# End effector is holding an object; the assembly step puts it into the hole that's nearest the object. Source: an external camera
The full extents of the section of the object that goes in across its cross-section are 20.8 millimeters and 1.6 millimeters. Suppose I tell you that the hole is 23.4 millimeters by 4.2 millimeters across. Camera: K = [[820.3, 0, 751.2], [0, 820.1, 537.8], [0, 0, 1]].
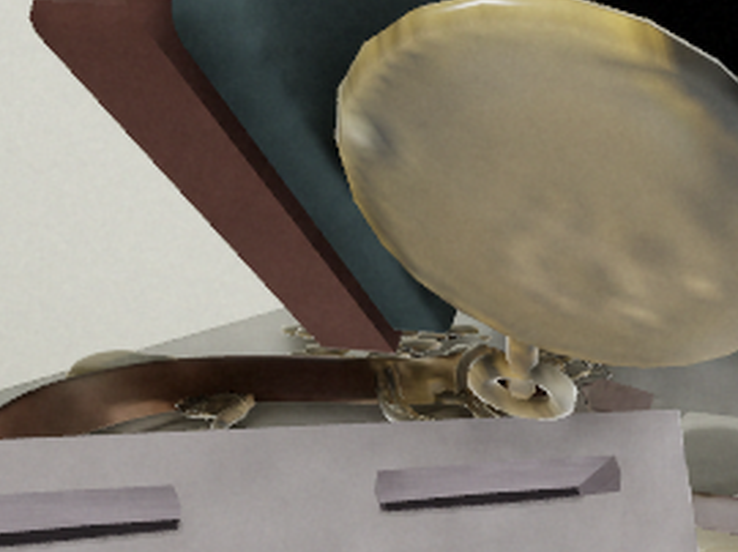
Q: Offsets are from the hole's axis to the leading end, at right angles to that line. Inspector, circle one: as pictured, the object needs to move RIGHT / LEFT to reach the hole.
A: Right
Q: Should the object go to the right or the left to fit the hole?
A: It should go to the right.
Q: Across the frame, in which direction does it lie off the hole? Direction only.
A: left
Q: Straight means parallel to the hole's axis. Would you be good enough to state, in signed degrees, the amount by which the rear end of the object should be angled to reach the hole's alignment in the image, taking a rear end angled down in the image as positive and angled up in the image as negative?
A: +9°
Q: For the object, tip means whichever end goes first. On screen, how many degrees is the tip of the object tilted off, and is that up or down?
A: 9°, down
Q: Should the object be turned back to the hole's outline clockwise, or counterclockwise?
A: counterclockwise
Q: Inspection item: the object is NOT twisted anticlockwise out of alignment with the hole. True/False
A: True
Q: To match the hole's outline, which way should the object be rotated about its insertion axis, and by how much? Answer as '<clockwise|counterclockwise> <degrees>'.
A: counterclockwise 20
